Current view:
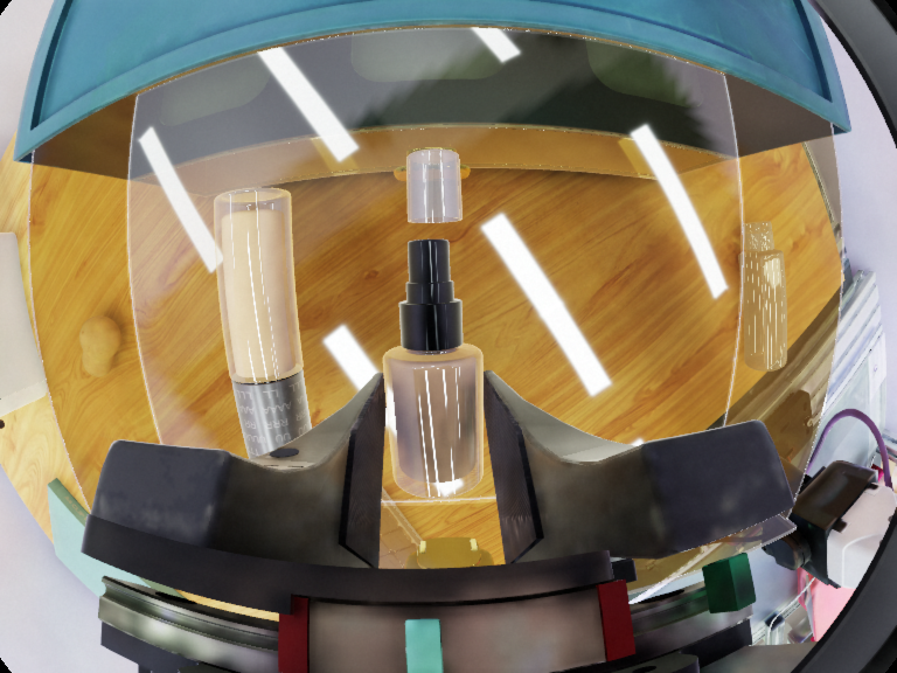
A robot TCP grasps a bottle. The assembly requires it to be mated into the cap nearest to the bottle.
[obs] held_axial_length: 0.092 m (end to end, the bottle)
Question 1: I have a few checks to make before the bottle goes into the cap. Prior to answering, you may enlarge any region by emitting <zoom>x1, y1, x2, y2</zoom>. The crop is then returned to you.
<zoom>300, 160, 510, 370</zoom>
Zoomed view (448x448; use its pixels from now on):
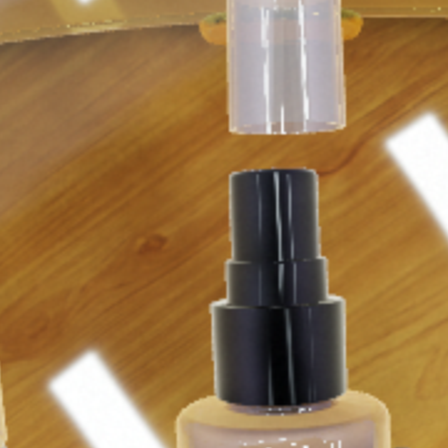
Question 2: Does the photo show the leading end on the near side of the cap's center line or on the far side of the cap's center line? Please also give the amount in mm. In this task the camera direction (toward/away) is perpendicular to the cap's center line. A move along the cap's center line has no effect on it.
Unclear from this view: probably between 4.0 mm to the near side and 13.0 mm to the far side. I'd look again from closer, or from another side.
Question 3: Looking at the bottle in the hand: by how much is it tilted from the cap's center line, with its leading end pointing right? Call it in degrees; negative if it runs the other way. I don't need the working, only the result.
0
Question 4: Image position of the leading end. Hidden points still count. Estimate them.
(272, 171)
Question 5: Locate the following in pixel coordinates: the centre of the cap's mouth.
(287, 128)
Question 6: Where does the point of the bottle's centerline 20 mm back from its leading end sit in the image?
(277, 290)
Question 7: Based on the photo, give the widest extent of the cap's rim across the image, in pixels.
106
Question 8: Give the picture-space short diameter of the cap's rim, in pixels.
11
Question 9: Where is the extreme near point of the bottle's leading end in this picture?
(272, 168)
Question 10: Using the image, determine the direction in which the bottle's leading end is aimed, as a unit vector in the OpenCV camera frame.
[-0.03, -0.98, -0.18]
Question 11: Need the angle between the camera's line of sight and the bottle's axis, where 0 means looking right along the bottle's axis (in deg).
86
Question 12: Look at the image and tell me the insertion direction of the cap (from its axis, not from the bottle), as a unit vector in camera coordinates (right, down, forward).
[-0.03, -0.98, -0.20]
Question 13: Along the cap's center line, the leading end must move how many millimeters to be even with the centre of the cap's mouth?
7.2 mm
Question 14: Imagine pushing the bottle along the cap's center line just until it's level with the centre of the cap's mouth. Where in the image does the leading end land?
(271, 129)
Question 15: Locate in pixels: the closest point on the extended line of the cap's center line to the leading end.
(289, 170)
